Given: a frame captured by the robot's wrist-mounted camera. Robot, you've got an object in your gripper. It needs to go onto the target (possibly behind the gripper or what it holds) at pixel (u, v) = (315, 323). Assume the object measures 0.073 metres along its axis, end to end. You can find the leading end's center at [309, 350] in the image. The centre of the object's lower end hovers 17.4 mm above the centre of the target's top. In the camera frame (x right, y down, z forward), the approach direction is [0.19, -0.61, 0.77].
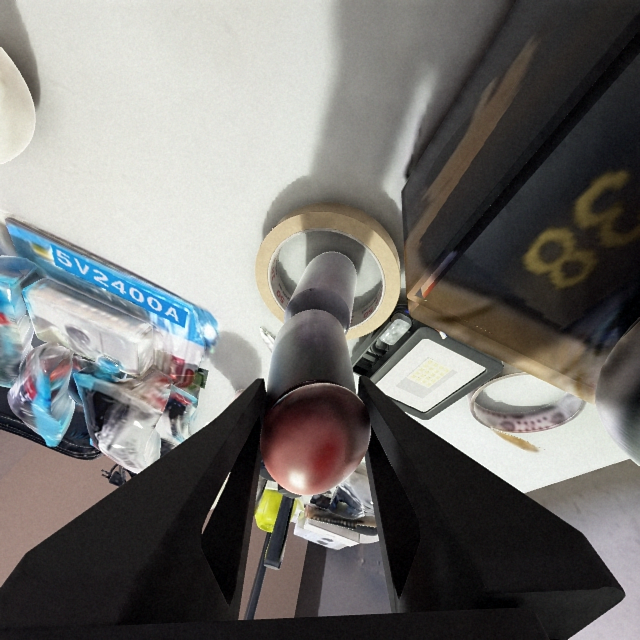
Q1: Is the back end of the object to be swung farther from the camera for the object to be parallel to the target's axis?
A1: yes

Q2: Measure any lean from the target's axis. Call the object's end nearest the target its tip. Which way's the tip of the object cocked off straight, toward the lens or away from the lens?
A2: Away

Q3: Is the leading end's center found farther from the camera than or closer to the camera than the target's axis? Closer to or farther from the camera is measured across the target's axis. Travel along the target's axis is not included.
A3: farther

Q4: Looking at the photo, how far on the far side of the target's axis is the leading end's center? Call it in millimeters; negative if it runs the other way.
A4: +5.2

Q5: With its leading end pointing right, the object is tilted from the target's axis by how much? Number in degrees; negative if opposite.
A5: -8.8

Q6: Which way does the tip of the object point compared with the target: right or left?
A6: Left
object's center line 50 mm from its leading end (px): [310, 412]
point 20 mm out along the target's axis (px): [308, 347]
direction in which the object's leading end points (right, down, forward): [-0.05, -0.37, 0.93]
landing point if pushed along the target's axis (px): [315, 330]
